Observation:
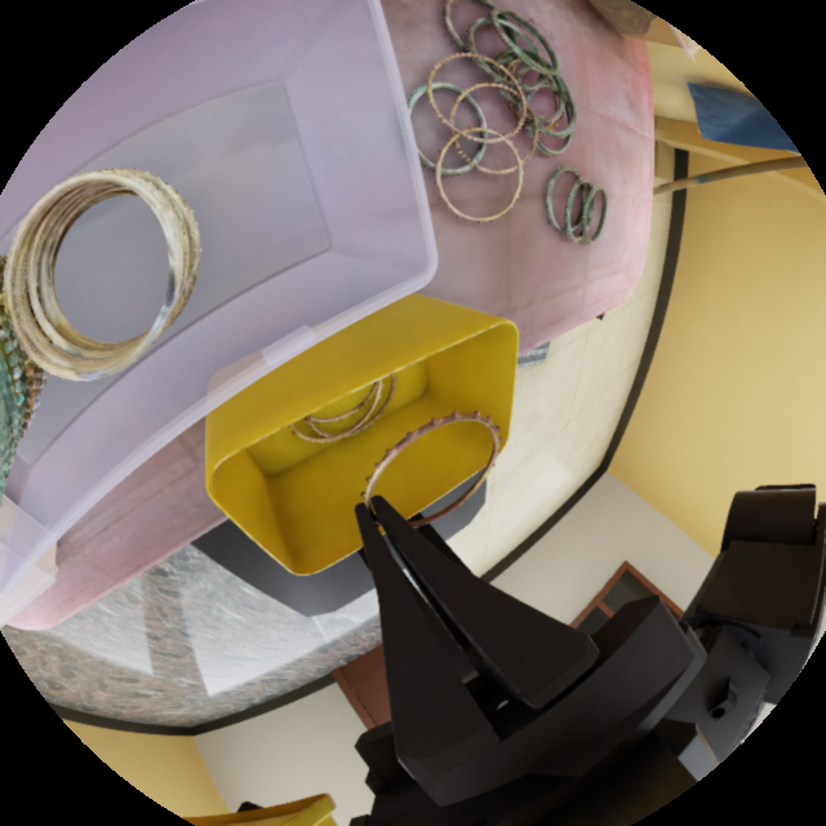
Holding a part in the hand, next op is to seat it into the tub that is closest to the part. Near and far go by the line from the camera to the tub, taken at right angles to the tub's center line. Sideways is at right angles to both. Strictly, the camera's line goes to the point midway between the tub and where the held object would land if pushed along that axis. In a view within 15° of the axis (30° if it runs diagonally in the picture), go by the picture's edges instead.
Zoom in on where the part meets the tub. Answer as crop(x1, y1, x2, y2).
crop(150, 190, 660, 700)
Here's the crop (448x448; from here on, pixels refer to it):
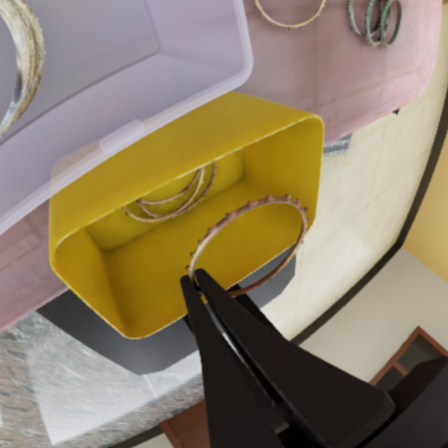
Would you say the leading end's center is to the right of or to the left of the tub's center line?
right
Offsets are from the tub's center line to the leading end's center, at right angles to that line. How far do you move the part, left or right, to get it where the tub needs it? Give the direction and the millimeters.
6 mm left
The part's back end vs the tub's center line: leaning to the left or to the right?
left
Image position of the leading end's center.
(250, 251)
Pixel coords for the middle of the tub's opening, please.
(220, 239)
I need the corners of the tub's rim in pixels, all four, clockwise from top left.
(40, 250), (323, 109), (312, 229), (133, 342)
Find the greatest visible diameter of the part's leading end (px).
141
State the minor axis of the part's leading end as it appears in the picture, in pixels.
77
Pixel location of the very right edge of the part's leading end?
(305, 207)
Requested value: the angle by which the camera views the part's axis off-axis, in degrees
57.7
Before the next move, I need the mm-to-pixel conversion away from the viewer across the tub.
1.4
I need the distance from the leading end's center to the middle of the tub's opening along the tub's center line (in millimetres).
15
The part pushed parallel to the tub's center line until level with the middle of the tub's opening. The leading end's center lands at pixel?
(230, 229)
